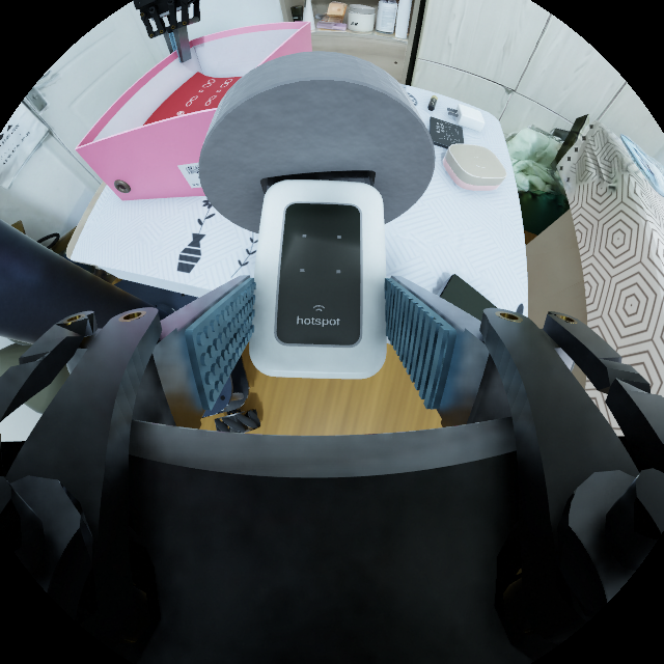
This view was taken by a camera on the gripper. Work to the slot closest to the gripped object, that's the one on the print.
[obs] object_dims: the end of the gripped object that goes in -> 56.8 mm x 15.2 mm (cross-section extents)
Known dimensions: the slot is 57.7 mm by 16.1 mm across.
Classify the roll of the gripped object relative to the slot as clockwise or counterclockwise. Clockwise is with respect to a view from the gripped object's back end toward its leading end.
clockwise
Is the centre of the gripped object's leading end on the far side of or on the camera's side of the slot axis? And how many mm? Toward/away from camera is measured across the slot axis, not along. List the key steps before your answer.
Leading end at (324, 186), slot at (318, 182)
Gap along the axis ≈ 2.7 mm
Pushed straight in, it lands at (323, 182)
Its miss has a component of 0.3 px away from the camera
Scale that way ≈ 1.29 px/mm
Offset = 0.3 / 1.29 = 0.2 mm
Final answer: far side, 0.2 mm
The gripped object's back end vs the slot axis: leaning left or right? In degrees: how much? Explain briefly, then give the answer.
Leading end at (324, 186)
50 mm back along its center line: (320, 279)
If it were straight, that would be at (331, 274)
The difference has a component of 12.2 px left
At about 2.33 px/mm, that's 12.2 / 2.33 = 5.2 mm
Its back end leans asin(5.2 / 50) = 6° that way, so its leading end points right
Final answer: left, 6 degrees
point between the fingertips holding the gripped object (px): (320, 300)
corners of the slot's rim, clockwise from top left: (258, 178), (376, 170), (372, 190), (265, 198)
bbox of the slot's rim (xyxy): [258, 170, 376, 198]
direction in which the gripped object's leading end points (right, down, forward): [0.03, -0.99, 0.10]
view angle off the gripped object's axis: 53 degrees
